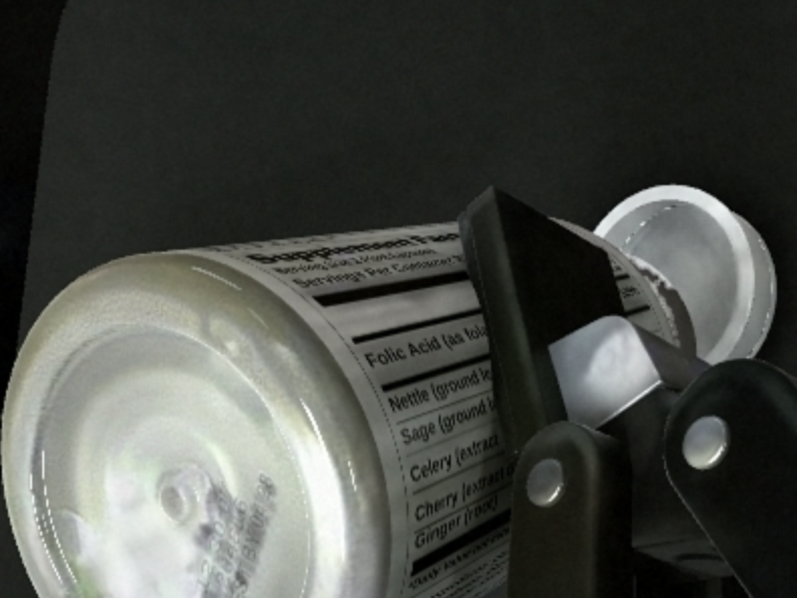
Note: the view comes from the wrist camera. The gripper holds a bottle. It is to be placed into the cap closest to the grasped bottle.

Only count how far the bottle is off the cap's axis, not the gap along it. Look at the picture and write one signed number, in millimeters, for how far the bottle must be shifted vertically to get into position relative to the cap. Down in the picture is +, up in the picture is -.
-13.1 mm

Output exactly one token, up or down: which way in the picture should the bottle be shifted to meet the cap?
up

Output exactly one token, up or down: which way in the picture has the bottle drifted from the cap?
down

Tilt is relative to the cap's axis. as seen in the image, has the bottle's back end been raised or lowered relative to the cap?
it's been lowered.

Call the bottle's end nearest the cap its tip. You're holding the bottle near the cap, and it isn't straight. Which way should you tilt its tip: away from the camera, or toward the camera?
toward

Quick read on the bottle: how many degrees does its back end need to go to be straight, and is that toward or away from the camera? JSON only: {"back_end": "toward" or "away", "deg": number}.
{"back_end": "away", "deg": 13}

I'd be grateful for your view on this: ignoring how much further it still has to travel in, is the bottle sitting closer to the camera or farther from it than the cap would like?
closer
